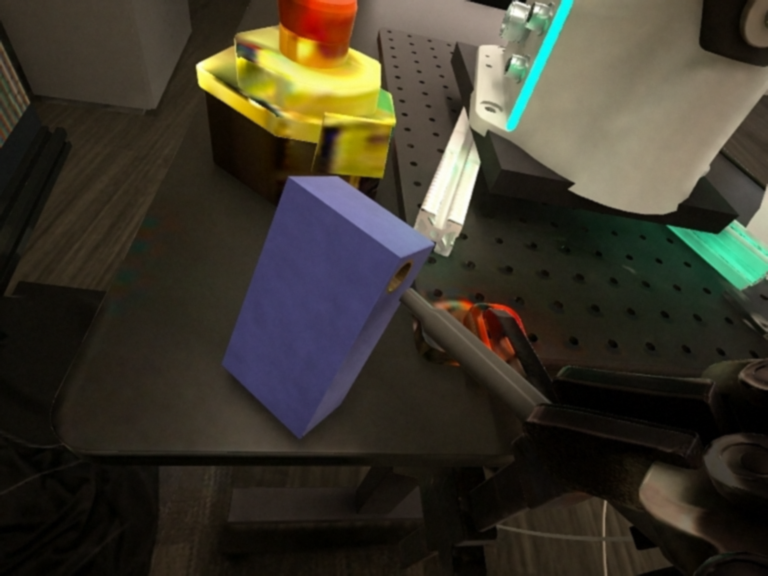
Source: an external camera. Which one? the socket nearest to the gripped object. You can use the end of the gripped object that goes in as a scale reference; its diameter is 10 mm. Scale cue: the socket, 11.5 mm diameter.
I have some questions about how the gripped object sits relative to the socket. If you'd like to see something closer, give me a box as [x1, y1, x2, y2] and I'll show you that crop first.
[350, 240, 510, 400]
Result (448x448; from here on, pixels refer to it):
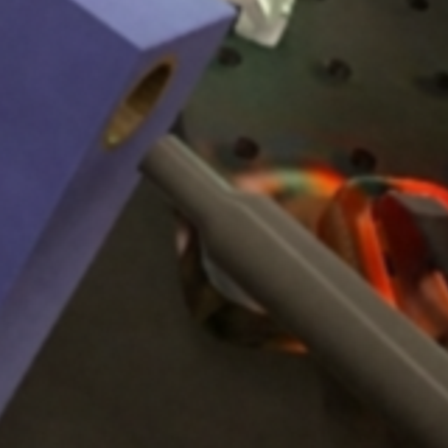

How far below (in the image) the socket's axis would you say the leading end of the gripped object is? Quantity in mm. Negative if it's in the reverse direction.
+3.7

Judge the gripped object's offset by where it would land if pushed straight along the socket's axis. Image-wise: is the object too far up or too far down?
Too far down

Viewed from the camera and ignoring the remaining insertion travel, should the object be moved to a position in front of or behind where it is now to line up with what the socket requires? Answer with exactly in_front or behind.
in_front

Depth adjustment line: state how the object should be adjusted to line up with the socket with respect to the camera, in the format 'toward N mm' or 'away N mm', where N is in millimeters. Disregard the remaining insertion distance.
toward 2.3 mm

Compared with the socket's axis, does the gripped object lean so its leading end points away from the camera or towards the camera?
away

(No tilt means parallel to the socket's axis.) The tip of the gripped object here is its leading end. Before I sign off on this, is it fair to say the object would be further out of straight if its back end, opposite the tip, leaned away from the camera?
No

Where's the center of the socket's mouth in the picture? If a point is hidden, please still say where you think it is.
[140, 103]

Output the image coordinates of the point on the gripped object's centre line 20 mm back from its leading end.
[281, 267]

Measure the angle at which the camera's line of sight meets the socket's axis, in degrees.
75

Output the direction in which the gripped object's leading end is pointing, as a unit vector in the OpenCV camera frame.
[-0.69, -0.63, 0.35]

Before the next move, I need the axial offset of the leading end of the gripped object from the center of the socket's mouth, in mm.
4.6

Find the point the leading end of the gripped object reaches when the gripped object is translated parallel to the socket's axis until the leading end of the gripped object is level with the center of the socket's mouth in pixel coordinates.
[125, 130]

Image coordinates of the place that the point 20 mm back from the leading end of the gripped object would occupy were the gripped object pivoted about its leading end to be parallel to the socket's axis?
[292, 256]
